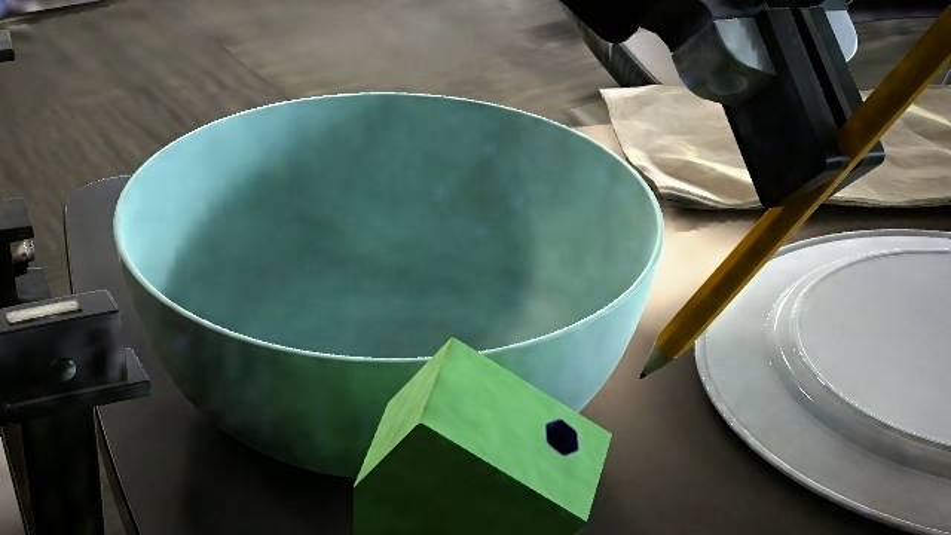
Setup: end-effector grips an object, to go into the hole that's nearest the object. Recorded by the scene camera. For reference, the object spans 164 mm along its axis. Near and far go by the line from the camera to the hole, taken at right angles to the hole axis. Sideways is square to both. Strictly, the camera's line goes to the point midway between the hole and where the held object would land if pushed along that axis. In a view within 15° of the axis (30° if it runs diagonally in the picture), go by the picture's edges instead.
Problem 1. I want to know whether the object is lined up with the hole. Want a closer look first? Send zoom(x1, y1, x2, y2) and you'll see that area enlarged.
zoom(500, 275, 760, 535)
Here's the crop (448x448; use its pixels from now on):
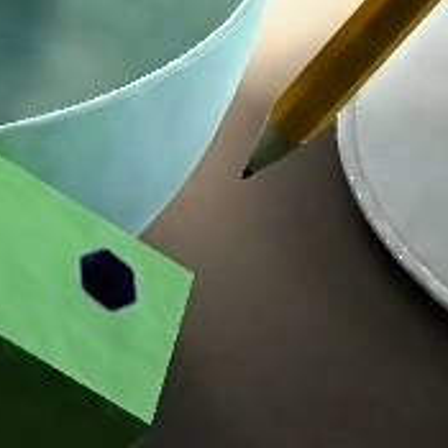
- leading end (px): (243, 177)
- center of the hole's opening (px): (108, 279)
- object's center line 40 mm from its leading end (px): (392, 11)
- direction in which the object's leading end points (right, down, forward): [-0.43, 0.59, 0.69]
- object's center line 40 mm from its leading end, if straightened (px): (410, 33)
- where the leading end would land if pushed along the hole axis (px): (144, 262)

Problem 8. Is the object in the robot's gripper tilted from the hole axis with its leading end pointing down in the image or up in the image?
down

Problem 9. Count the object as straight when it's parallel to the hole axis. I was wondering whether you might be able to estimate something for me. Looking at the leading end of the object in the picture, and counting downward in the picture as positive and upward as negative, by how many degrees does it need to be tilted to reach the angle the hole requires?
-5°

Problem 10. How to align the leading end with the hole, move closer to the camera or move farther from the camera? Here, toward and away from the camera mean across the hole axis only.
closer

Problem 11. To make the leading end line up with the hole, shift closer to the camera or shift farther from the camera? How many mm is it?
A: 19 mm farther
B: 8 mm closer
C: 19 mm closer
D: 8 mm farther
B
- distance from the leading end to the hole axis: 8 mm
